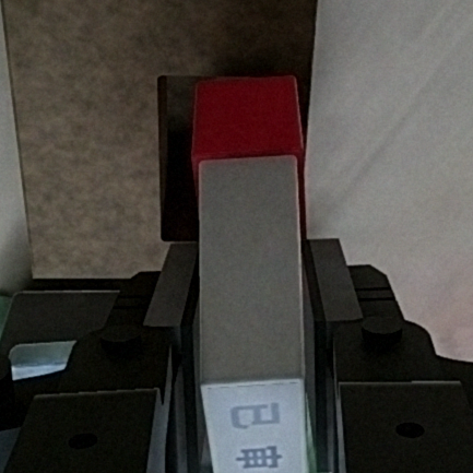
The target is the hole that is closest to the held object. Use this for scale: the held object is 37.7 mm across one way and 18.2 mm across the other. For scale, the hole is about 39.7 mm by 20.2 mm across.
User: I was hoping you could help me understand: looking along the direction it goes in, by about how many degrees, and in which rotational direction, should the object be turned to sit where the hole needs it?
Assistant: 6° clockwise
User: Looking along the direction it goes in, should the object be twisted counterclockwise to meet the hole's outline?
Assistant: No.
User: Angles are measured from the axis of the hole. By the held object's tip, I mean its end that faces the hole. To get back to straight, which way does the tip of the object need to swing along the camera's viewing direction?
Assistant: Away from the camera
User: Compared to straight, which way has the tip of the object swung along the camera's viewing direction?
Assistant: Toward the camera
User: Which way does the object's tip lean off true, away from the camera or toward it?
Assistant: Toward
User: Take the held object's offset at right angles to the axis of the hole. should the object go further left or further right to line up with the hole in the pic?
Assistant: further left
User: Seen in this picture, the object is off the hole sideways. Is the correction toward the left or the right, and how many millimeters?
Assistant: Toward the left, 8.3 mm
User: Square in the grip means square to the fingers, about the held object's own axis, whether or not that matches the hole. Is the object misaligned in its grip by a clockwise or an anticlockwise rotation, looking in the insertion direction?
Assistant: Anticlockwise
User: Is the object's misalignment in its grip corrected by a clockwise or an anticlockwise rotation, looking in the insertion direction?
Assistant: Clockwise
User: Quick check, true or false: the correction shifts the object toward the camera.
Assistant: False
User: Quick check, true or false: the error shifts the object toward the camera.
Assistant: True
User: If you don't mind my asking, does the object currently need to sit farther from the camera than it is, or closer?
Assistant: farther
